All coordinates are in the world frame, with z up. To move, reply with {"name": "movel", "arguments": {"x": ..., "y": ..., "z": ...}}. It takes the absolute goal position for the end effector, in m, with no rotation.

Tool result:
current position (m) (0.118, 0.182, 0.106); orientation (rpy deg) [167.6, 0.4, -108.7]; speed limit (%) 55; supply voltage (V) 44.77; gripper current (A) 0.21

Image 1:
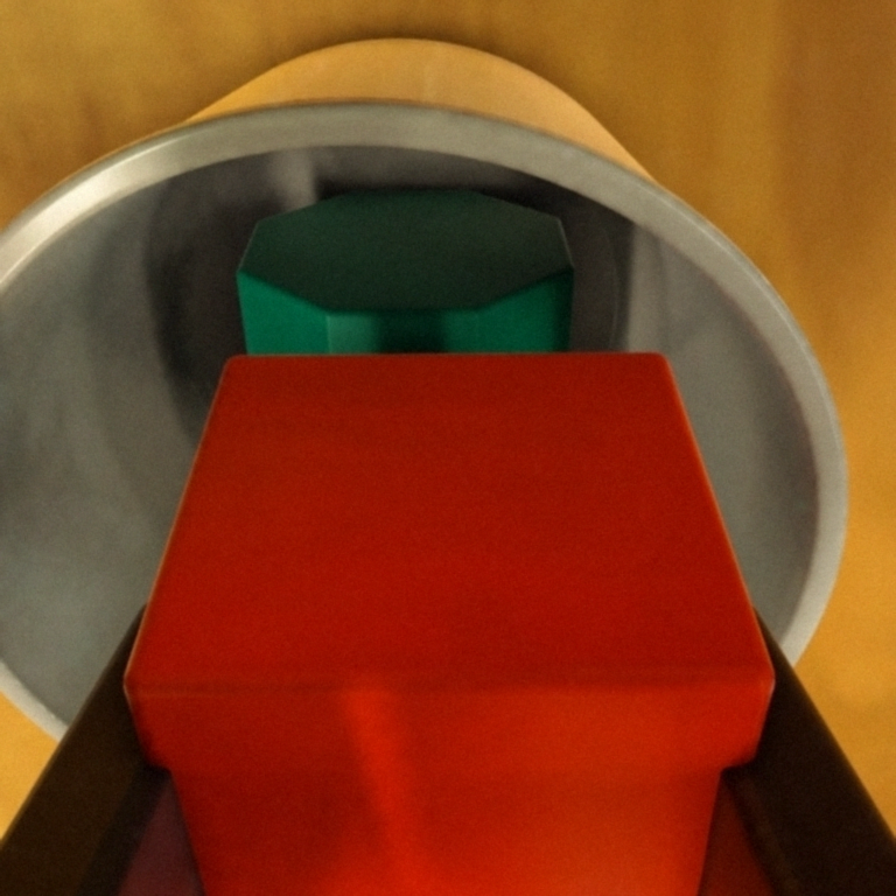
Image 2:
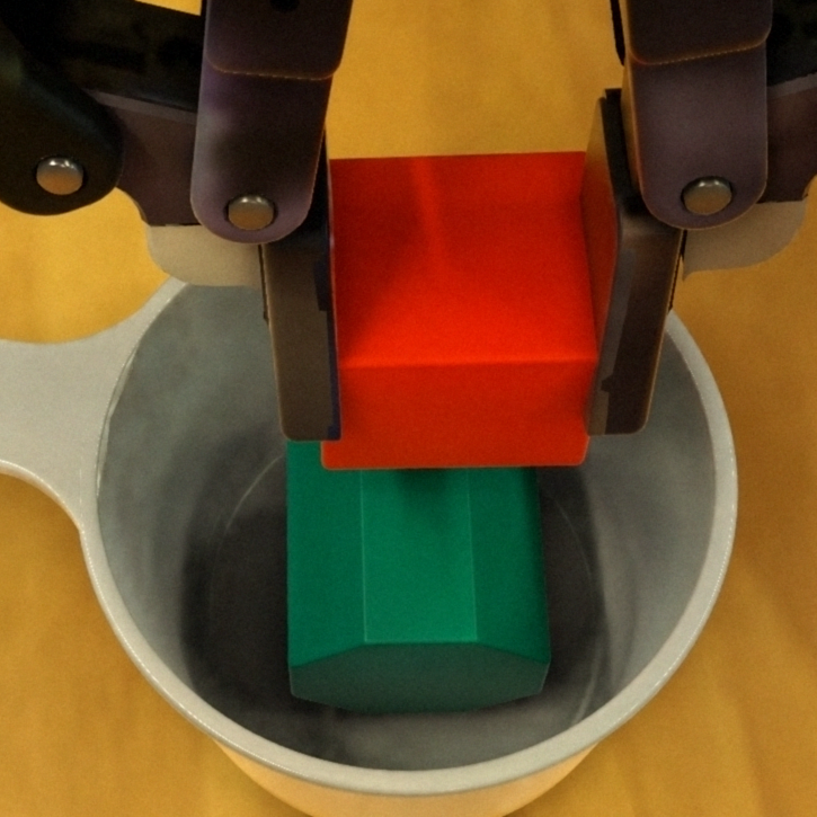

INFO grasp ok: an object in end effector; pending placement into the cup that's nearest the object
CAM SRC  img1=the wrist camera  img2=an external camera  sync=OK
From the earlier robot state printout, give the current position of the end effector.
(0.118, 0.182, 0.106)
